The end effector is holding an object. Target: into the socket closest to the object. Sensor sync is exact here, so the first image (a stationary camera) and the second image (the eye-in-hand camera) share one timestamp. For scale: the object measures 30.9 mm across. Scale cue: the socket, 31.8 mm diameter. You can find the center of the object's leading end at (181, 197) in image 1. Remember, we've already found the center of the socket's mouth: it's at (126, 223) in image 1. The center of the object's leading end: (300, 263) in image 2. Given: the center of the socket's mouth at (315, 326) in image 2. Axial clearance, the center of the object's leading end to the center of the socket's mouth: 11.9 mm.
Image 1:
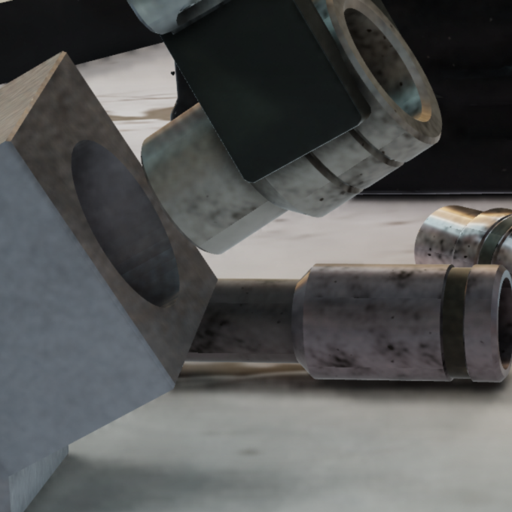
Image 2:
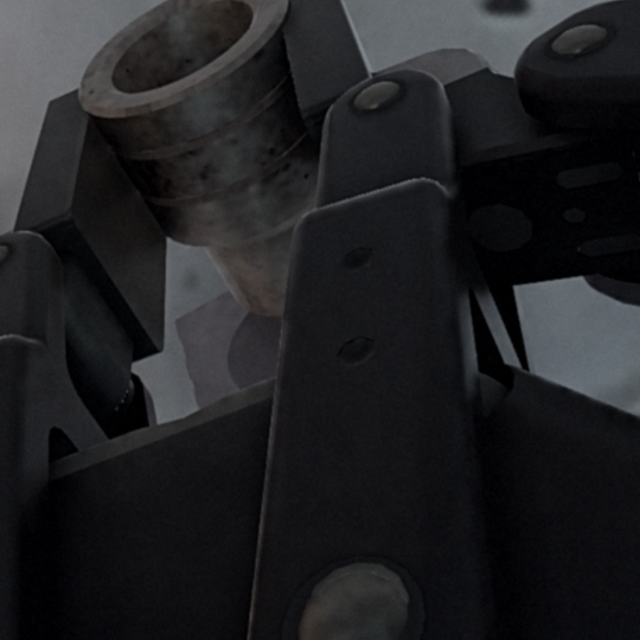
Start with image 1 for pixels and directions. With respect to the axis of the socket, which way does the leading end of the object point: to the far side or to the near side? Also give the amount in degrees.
1° to the far side
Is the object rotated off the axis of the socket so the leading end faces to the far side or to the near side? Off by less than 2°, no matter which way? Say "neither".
neither
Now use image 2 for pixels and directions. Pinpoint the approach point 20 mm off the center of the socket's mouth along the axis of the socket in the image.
(262, 233)
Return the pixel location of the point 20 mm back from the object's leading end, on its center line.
(247, 167)
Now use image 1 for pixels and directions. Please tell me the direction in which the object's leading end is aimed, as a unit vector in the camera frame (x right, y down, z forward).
[-0.77, 0.51, 0.39]
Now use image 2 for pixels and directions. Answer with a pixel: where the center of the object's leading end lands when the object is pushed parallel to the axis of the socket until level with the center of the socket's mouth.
(330, 318)
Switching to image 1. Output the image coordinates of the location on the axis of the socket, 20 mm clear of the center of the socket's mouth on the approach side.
(224, 168)
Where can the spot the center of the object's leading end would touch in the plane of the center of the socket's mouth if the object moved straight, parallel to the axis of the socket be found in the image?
(123, 230)
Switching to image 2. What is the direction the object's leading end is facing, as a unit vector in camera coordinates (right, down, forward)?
[0.42, 0.73, 0.53]
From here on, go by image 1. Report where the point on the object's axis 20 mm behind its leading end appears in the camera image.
(277, 133)
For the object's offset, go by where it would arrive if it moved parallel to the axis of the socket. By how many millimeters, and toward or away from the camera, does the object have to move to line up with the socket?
3 mm away from the camera.
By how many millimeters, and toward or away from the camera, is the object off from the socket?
3 mm toward the camera.
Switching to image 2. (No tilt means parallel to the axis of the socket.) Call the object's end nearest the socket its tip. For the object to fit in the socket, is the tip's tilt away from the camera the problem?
Yes
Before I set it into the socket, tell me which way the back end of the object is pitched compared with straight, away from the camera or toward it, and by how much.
Toward the camera by 5°
